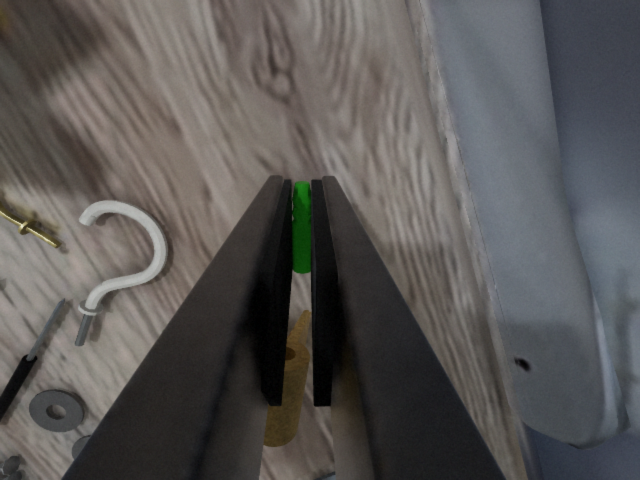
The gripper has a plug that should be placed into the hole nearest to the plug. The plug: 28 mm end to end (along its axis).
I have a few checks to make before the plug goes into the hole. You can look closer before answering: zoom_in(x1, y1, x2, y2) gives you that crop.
zoom_in(190, 160, 430, 400)
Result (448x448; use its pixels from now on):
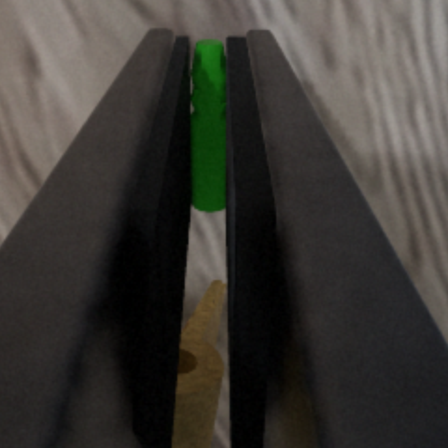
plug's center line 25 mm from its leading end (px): (209, 61)
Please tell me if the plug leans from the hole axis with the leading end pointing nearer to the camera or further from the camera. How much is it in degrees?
further, 10°
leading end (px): (210, 202)
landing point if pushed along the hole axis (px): (185, 361)
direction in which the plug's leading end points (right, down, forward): [-0.02, 0.91, 0.41]
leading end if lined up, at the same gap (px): (201, 201)
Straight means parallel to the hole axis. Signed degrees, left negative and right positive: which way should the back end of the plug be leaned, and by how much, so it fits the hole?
+8°
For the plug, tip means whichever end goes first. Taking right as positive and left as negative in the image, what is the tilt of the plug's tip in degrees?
8°
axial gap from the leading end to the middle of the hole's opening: 32.0 mm
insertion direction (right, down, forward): [-0.16, 0.96, 0.25]
